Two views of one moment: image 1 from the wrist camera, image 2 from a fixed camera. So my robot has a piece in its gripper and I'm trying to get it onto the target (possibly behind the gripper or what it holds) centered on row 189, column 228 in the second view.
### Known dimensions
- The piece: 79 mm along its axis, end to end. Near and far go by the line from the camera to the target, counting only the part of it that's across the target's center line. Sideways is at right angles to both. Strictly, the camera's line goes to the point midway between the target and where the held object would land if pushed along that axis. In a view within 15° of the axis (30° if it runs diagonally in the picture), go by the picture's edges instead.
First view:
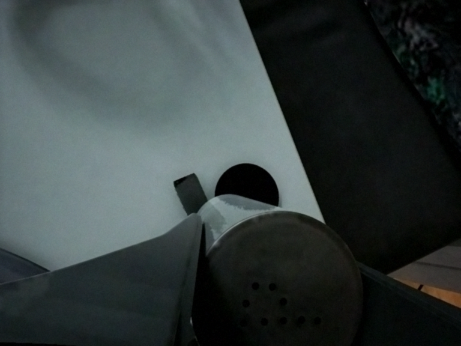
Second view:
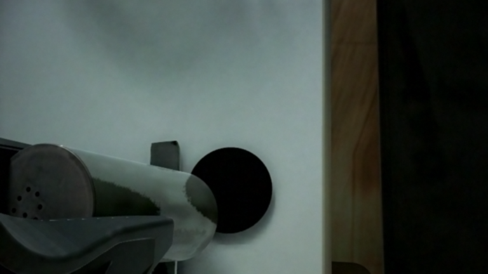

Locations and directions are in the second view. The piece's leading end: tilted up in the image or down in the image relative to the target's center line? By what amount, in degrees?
Up, 9°
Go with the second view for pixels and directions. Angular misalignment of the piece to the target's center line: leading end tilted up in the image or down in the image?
Up
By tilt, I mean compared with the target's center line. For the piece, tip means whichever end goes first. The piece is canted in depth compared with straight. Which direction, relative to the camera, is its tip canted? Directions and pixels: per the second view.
Toward the camera
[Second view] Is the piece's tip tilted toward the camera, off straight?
Yes.
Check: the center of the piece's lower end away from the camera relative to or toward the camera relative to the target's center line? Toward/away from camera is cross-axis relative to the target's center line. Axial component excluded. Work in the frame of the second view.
Away
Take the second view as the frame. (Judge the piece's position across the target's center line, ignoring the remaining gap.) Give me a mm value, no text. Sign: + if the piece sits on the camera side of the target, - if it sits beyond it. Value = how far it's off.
-9.7
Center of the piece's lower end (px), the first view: (228, 230)
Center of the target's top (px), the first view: (247, 196)
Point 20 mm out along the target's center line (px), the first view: (261, 191)
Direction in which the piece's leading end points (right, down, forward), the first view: [-0.12, 0.03, 0.99]
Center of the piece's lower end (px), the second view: (176, 215)
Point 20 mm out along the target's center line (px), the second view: (216, 180)
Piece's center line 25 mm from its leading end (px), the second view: (143, 213)
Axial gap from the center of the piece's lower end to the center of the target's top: 9.4 mm
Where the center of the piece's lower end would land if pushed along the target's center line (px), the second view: (184, 218)
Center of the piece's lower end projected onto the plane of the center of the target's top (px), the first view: (224, 230)
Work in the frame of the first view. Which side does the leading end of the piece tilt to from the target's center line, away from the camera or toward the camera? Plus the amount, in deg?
Away, 8°
